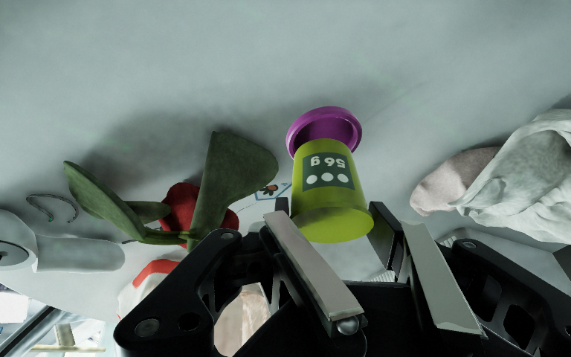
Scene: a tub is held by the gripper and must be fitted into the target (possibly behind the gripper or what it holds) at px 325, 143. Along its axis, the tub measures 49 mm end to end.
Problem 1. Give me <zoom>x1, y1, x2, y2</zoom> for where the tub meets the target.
<zoom>260, 100, 440, 280</zoom>
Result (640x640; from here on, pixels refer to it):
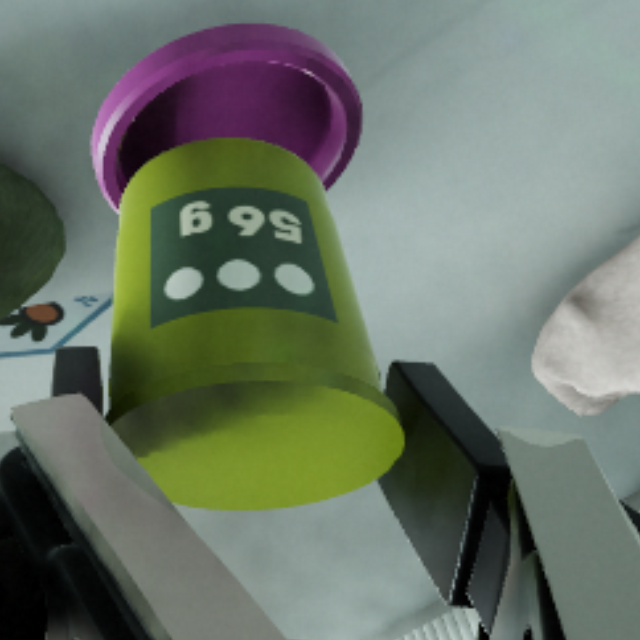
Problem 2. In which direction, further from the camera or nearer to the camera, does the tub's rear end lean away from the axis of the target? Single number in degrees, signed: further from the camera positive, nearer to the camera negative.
2
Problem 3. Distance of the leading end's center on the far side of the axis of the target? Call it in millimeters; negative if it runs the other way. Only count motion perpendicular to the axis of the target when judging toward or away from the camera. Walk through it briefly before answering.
Leading end at (221, 203), target at (231, 154)
Gap along the axis ≈ 8.5 mm
Pushed straight in, it lands at (211, 170)
Its miss has a component of 9.4 px further from the camera
Scale that way ≈ 3.68 px/mm
Offset = 9.4 / 3.68 = 2.6 mm
So: 2.6
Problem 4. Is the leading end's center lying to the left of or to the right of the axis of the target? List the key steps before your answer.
Leading end at (221, 203), target at (231, 154)
Gap along the axis ≈ 8.5 mm
Pushed straight in, it lands at (211, 170)
Its miss has a component of 23.3 px to the left
Scale that way ≈ 5.45 px/mm
Offset = 23.3 / 5.45 = 4.3 mm
So: left
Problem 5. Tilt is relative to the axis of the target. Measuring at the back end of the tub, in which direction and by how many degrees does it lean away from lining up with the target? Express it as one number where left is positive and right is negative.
+10°
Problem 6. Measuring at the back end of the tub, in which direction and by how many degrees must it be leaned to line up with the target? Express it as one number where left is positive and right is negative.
-10°
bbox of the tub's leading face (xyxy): [120, 134, 324, 262]
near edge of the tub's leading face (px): (199, 137)
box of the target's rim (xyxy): [117, 63, 343, 231]
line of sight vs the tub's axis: 52 deg
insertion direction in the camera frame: [-0.14, -0.77, 0.62]
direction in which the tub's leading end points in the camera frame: [0.02, -0.83, 0.56]
